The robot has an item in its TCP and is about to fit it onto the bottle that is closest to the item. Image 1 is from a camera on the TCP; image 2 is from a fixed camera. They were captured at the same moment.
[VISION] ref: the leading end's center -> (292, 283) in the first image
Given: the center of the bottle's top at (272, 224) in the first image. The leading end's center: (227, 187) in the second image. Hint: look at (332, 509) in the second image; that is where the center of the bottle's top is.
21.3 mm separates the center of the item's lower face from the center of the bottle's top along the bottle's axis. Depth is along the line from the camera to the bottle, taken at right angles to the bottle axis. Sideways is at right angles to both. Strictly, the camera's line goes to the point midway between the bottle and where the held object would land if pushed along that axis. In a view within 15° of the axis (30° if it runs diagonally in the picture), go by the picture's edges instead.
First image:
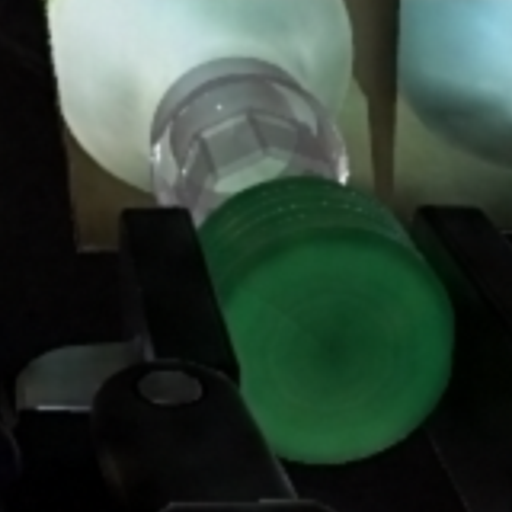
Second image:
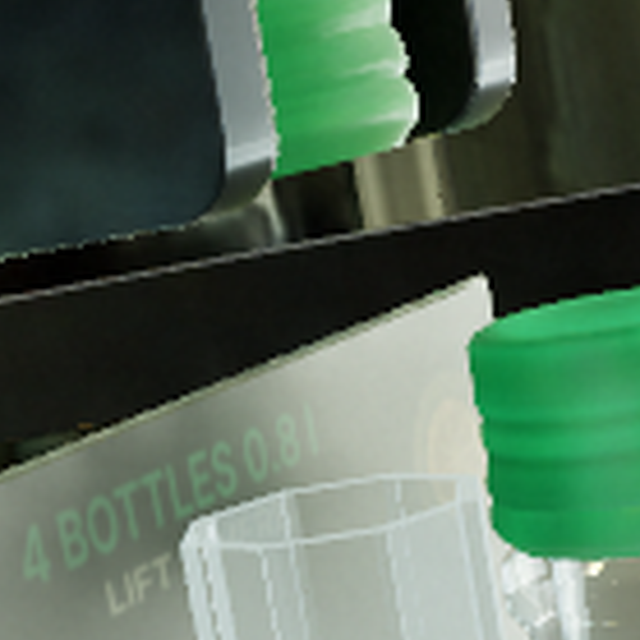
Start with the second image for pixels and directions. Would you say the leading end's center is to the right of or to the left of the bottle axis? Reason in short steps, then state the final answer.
Leading end at (227, 187), bottle at (332, 509)
Gap along the axis ≈ 21.3 mm
Pushed straight on, it lands at (286, 517)
Its miss has a component of 46.8 px to the left
Scale that way ≈ 15.69 px/mm
Offset = 46.8 / 15.69 = 3.0 mm
=> Left
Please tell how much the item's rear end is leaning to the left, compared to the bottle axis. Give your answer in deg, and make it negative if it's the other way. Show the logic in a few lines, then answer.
Leading end at (227, 187)
10 mm back along its center line: (189, 29)
If it were straight, that would be at (198, 27)
The difference has a component of 9.0 px to the left
At about 16.18 px/mm, that's 9.0 / 16.18 = 0.6 mm
Its rear end leans asin(0.6 / 10) = 3° that way, so its leading end points to the right
=> +3
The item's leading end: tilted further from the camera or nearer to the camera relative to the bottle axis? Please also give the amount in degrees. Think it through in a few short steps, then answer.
If it were straight, the item would be seen about 86° from end-on
It's seen about 89° from end-on
Its rear end leans 89 - 86 = 3° further from the camera, so its leading end points nearer to the camera
=> Nearer, 3°
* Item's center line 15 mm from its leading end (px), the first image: (323, 340)
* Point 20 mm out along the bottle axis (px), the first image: (304, 298)
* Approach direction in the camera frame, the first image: [0.04, -0.32, 0.95]
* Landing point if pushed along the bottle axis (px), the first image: (259, 205)
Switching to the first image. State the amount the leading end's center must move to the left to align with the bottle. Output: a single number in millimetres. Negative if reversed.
-0.4
